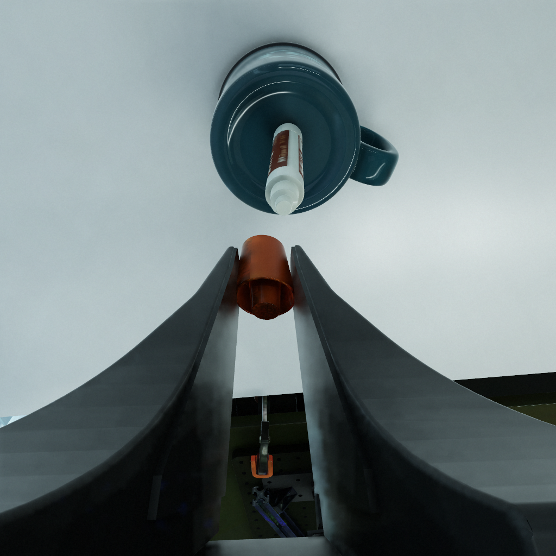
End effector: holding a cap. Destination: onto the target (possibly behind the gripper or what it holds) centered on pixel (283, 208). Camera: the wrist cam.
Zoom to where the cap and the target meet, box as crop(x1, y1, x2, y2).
crop(170, 190, 340, 360)
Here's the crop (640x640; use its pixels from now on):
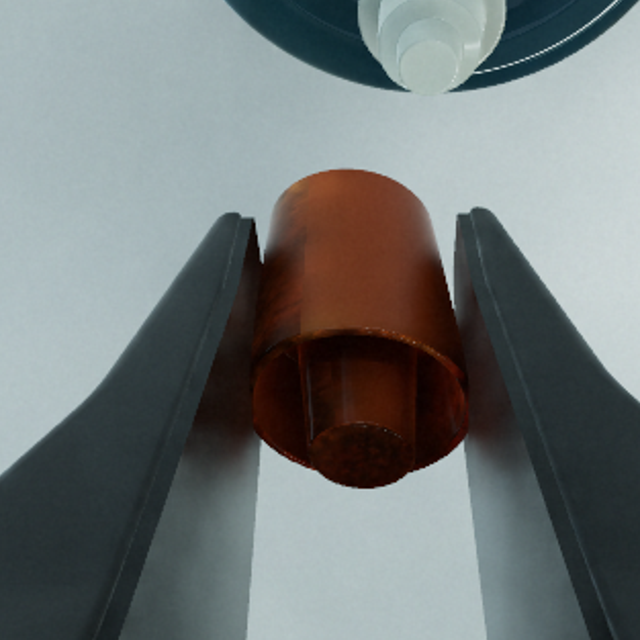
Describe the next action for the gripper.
Tilt the cap's rear end 13.3° nearer to the camera, pivoting on its leading end. Move the cap 7.8 mm to the right. Then push it straight on.
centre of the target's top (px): (429, 69)
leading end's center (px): (352, 228)
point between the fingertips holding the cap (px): (348, 240)
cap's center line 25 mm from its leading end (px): (343, 444)
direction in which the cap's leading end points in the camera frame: [0.00, -0.73, 0.69]
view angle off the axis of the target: 23.7°
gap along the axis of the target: 31.2 mm
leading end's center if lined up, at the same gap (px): (438, 210)
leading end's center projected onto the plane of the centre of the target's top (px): (356, 85)
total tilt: 13.3°
